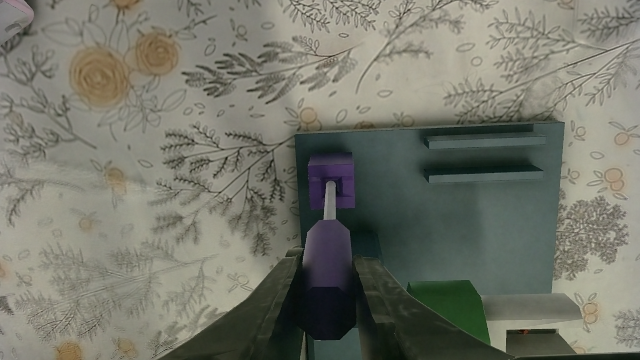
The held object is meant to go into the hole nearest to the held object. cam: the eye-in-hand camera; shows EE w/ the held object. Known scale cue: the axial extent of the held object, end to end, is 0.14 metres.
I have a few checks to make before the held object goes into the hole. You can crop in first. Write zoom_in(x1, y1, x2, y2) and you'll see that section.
zoom_in(270, 120, 370, 220)
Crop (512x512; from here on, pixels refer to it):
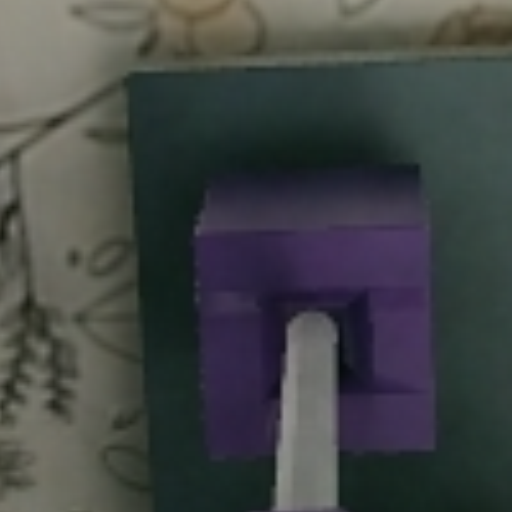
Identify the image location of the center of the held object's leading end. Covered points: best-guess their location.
(311, 329)
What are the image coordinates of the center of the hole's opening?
(316, 343)
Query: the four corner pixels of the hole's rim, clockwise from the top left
(263, 296), (364, 292), (368, 389), (268, 393)
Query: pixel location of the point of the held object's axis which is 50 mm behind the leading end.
(307, 468)
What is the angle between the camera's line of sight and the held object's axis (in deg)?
14°
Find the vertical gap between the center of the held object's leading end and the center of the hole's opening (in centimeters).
0.5 cm
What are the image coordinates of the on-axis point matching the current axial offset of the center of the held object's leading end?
(315, 354)
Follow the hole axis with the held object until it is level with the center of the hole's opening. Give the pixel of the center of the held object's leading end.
(312, 318)
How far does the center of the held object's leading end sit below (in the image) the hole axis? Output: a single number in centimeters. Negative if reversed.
-0.3
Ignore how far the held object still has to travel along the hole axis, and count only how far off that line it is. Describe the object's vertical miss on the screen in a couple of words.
Too far up
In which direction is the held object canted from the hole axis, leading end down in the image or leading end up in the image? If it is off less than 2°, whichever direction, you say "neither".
neither
